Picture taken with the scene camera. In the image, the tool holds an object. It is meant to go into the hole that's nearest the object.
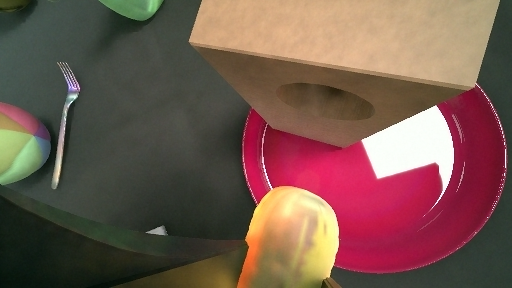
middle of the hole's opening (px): [321, 104]
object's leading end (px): [304, 189]
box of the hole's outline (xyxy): [275, 82, 375, 120]
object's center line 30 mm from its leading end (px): [282, 261]
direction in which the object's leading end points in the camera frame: [0.30, -0.95, 0.02]
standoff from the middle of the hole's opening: 34 mm
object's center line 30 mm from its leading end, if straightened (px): [282, 261]
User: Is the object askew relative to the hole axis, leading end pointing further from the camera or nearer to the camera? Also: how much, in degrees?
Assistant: 0 degrees
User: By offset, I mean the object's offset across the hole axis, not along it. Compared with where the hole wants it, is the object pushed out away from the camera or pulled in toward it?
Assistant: Pushed out
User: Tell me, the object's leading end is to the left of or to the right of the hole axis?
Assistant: right
